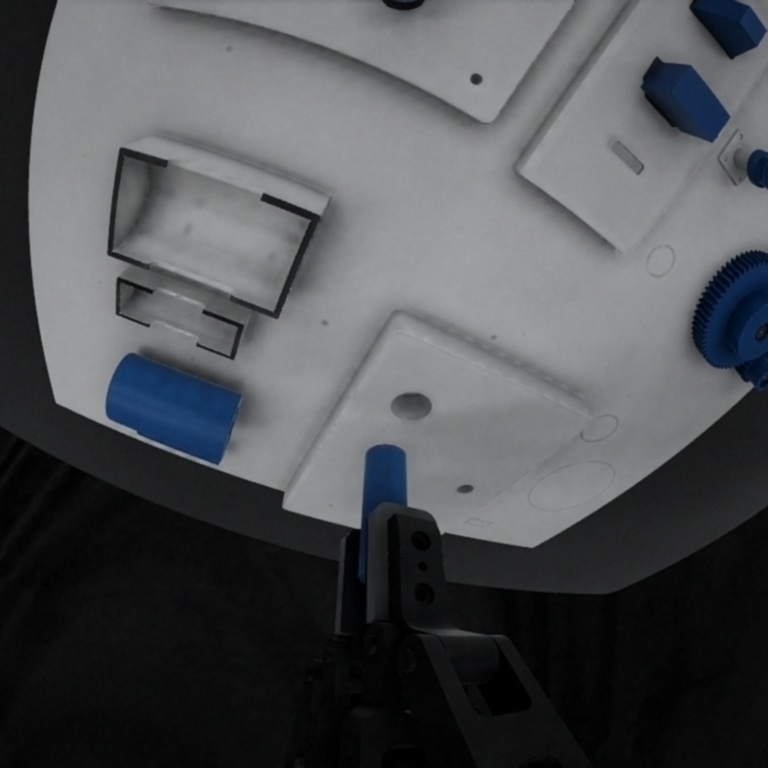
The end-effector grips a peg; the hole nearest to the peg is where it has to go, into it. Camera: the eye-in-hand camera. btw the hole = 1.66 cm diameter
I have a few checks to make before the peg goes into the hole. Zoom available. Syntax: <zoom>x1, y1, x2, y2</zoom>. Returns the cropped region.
<zoom>330, 360, 480, 510</zoom>
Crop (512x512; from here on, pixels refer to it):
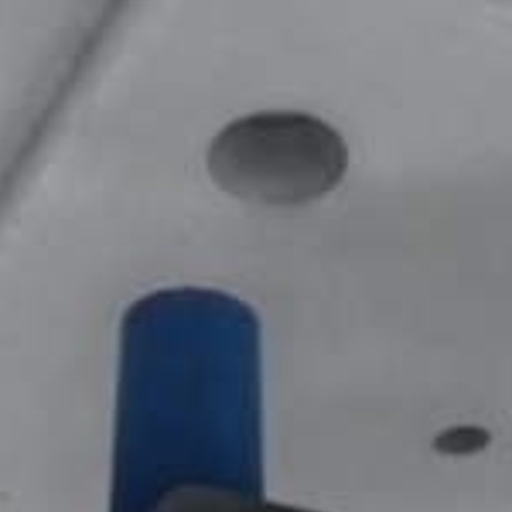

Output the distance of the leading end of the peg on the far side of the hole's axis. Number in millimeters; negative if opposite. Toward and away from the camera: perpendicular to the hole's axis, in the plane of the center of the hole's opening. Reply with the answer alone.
5.2

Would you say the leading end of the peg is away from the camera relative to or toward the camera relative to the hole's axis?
Away

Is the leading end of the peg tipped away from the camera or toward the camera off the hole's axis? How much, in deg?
0°

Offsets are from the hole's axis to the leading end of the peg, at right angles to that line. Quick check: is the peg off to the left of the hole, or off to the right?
It's off to the left.

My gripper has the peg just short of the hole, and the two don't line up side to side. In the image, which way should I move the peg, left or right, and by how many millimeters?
Right, 10.2 mm

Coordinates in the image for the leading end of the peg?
(190, 327)

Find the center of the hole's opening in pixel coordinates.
(277, 161)

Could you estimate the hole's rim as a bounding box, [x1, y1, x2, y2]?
[208, 112, 346, 207]

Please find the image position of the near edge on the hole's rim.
(278, 111)

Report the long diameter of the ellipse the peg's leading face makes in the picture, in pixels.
141 px

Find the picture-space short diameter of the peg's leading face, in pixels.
83 px

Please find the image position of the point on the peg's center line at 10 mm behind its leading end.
(189, 401)

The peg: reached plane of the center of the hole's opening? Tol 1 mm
No

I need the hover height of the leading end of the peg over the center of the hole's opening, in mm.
20.7 mm

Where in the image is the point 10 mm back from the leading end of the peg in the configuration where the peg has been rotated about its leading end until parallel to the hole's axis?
(188, 401)

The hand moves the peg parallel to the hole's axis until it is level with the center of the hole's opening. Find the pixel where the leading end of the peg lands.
(194, 190)

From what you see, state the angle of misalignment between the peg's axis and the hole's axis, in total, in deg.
1°
